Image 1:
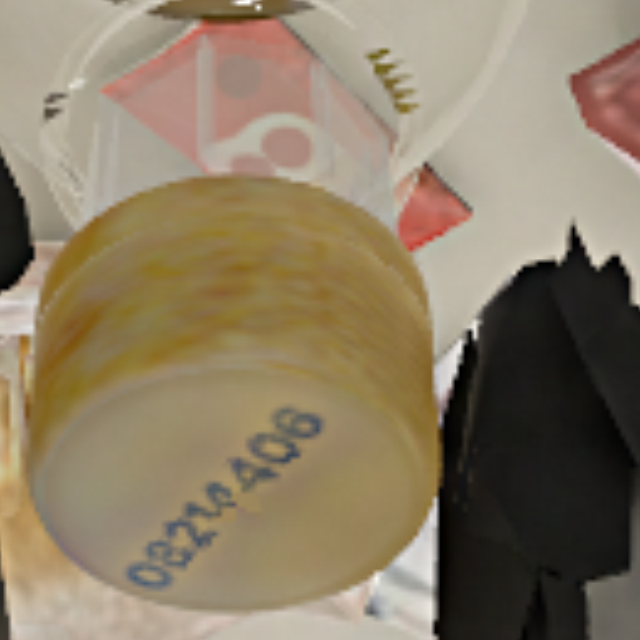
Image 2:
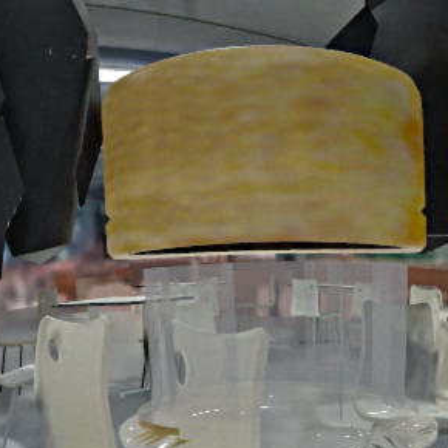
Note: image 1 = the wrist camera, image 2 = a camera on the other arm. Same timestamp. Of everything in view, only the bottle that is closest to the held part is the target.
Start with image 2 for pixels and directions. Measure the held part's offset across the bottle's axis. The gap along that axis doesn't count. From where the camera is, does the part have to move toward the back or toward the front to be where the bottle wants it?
front
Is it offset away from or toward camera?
Away
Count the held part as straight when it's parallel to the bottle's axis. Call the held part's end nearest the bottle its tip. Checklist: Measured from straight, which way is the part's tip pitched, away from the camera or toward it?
The tip is pitched 2° toward the camera.
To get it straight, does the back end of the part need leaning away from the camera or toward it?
Toward the camera
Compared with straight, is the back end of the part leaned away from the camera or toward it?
Away from the camera
